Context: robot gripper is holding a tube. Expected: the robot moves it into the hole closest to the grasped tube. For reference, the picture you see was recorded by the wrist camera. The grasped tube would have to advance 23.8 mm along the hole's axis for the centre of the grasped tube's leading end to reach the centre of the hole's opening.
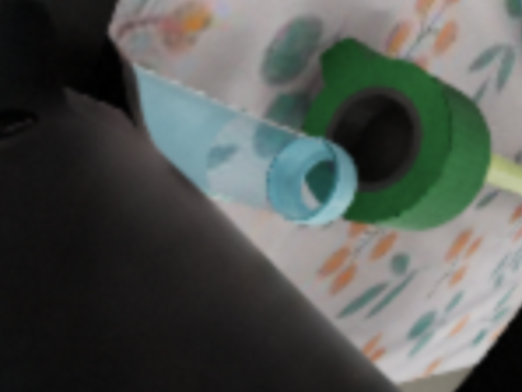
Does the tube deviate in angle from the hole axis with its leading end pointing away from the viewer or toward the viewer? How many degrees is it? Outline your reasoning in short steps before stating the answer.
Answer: Leading end at (323, 185)
50 mm back along its center line: (233, 155)
If it were straight, that would be at (244, 163)
The difference has a component of 14.0 px away from the viewer
At about 2.46 px/mm, that's 14.0 / 2.46 = 5.7 mm
Its rear end leans asin(5.7 / 50) = 7° that way, so its leading end points toward the viewer
=> Toward, 7°

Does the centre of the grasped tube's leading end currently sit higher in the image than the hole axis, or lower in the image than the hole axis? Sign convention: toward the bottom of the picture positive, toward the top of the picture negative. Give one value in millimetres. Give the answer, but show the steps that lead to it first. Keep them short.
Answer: Leading end at (323, 185), hole at (371, 138)
Gap along the axis ≈ 23.8 mm
Pushed straight in, it lands at (354, 193)
Its miss has a component of 57.3 px toward the bottom of the picture
Scale that way ≈ 2.53 px/mm
Offset = 57.3 / 2.53 = 22.6 mm
=> 22.6
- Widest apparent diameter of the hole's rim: 91 px
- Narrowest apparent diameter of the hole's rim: 78 px
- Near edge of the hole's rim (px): (411, 149)
